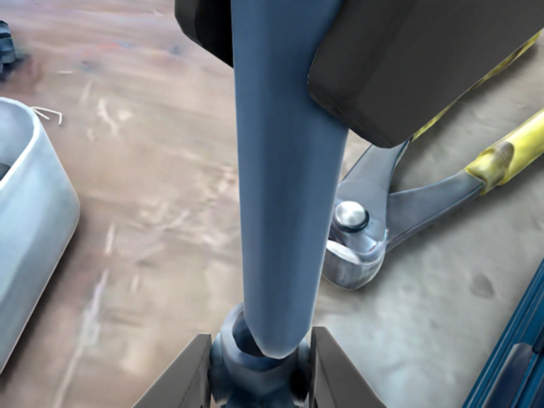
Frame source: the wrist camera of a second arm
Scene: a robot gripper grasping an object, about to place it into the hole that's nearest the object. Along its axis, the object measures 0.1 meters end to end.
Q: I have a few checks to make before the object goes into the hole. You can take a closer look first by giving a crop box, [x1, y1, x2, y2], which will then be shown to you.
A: [140, 108, 440, 408]
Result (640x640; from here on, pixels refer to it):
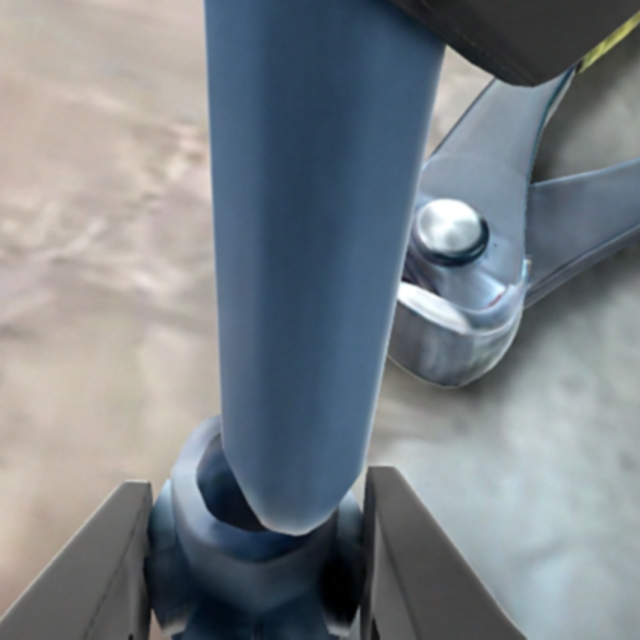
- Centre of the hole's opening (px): x=256, y=475
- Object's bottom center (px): x=292, y=492
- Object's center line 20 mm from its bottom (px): x=302, y=350
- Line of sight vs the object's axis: 25 degrees
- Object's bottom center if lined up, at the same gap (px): x=256, y=410
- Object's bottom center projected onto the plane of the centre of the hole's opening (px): x=287, y=552
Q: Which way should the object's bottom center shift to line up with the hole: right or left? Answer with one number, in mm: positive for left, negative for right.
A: 3
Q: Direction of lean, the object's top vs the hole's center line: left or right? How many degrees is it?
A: 0 degrees
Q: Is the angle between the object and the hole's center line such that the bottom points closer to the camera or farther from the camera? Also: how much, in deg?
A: 1 degree closer
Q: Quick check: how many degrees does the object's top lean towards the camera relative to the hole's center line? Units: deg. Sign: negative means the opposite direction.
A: -1
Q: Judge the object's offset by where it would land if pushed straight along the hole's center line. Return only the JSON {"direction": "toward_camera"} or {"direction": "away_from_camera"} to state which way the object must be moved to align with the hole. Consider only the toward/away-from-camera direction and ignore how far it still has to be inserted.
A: {"direction": "away_from_camera"}
